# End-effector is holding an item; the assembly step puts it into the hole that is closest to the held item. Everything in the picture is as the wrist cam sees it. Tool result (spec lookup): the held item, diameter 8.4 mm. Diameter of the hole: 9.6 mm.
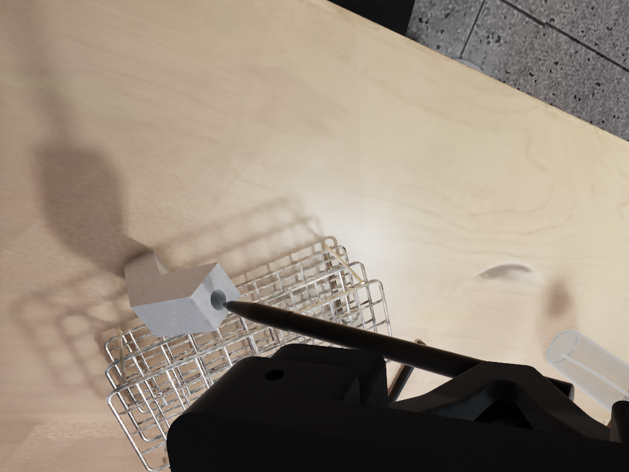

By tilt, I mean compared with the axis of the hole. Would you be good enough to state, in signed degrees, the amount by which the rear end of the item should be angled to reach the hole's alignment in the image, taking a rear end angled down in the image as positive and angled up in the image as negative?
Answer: -16°

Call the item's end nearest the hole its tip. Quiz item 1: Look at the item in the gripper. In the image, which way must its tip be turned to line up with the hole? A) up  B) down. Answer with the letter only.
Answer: B

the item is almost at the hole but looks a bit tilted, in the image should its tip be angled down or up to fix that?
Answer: its tip should be angled down.

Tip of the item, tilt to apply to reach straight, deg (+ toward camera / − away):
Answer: 5°

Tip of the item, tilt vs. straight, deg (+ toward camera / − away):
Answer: -5°

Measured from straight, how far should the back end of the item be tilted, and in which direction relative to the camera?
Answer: 5°, away from the camera

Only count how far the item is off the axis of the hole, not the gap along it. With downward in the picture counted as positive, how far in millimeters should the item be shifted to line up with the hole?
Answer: -2.4 mm
